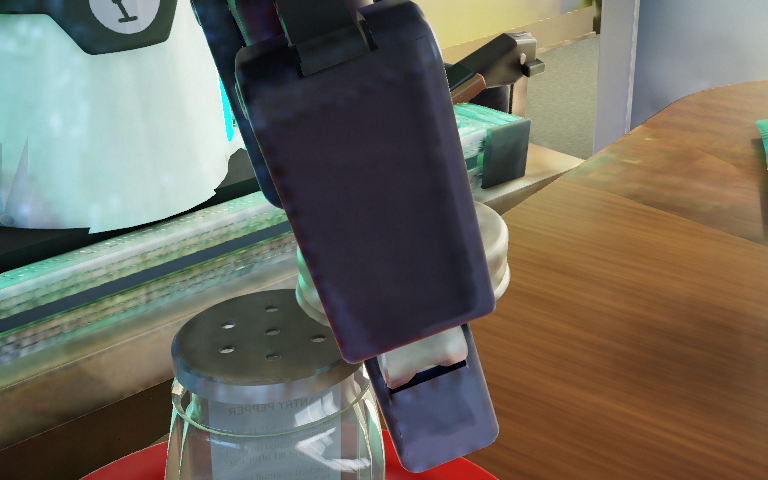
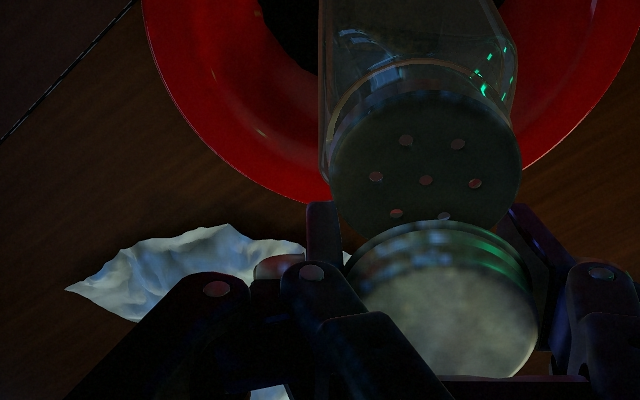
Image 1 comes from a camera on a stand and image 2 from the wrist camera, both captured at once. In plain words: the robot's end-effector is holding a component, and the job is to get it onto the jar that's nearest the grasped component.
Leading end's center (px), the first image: (403, 282)
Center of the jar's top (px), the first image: (273, 330)
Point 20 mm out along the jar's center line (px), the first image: (266, 244)
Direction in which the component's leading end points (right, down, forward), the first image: [0.05, 0.90, 0.43]
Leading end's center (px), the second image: (433, 298)
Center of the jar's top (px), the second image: (425, 182)
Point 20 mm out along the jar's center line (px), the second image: (442, 246)
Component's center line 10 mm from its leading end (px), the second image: (440, 331)
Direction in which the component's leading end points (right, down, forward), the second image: [-0.01, -0.59, 0.81]
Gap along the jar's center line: 6 mm
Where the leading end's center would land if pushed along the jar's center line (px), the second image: (429, 280)
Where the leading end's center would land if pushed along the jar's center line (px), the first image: (403, 305)

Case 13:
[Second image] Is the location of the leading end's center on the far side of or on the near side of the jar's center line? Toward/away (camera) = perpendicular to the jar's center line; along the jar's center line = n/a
Far side

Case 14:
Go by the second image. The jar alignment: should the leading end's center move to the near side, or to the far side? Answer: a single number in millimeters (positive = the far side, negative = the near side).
-29

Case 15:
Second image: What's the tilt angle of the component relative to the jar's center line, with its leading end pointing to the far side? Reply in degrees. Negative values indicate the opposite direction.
+2

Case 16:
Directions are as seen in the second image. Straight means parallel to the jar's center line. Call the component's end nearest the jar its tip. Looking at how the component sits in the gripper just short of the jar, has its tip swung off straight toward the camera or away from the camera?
Its tip has swung 2° away from the camera.

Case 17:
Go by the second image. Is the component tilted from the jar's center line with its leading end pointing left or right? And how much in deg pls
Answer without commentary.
1° right

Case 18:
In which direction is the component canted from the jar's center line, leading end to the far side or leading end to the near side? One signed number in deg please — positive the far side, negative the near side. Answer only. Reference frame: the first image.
+1

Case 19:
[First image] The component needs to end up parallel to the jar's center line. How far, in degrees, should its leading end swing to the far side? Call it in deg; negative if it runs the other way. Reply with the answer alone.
-1
